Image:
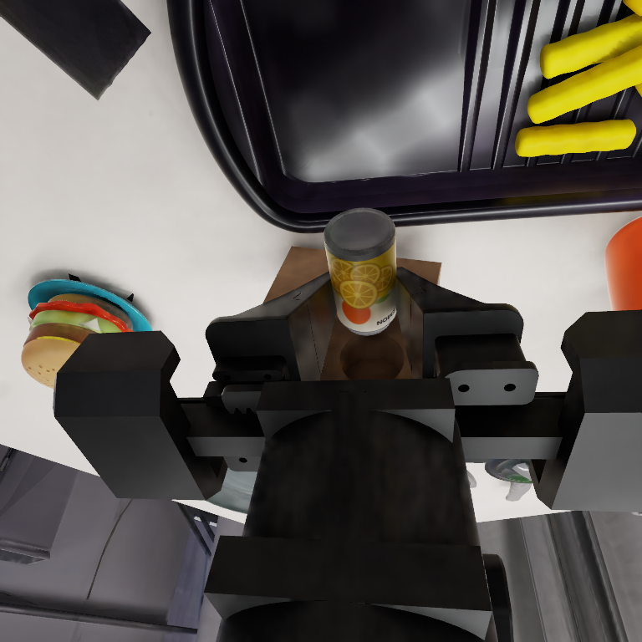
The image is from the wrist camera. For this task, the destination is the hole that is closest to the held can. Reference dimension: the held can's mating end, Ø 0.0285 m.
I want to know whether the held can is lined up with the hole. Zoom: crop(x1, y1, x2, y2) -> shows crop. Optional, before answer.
crop(270, 180, 550, 460)
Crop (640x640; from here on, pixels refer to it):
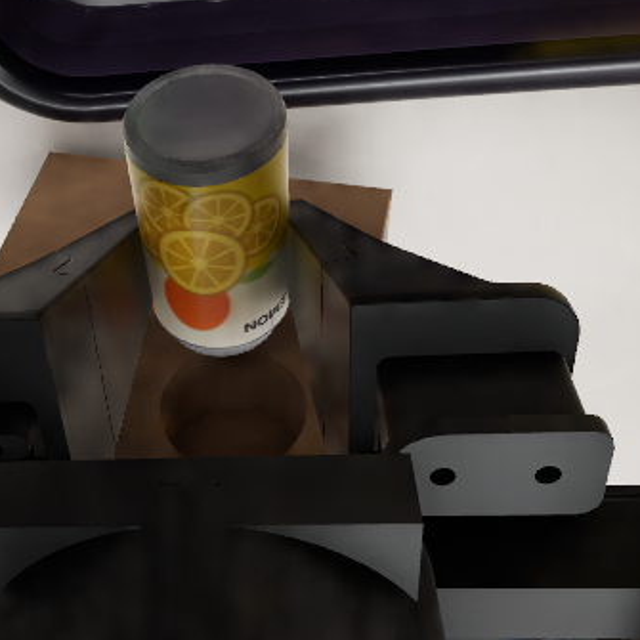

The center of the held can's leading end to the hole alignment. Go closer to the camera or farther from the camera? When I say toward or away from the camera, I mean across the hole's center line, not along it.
closer

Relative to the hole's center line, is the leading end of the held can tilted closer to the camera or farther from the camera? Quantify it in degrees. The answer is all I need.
0.5 deg closer

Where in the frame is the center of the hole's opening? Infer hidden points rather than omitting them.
(232, 407)

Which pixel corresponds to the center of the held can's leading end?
(222, 313)

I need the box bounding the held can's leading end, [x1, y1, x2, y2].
[166, 270, 280, 358]

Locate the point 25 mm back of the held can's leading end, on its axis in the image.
(214, 229)

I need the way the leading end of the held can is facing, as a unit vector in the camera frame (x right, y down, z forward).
[0.15, 0.63, 0.76]

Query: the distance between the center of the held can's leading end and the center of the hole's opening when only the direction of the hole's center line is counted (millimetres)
30

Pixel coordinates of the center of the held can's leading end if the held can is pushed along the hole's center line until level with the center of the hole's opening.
(229, 393)

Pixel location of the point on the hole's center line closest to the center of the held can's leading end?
(226, 326)

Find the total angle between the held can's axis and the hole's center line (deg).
0.9
